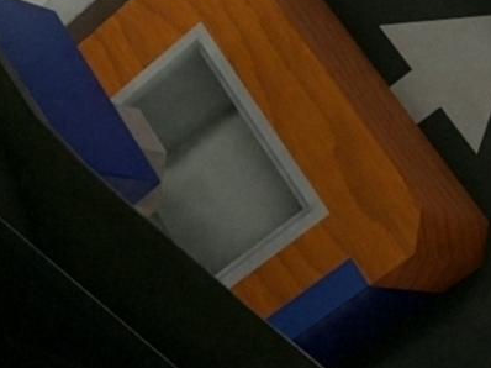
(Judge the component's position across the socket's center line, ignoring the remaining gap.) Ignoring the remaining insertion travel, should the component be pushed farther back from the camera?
No.
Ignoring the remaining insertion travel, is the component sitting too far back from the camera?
Yes.
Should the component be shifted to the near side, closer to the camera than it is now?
Yes
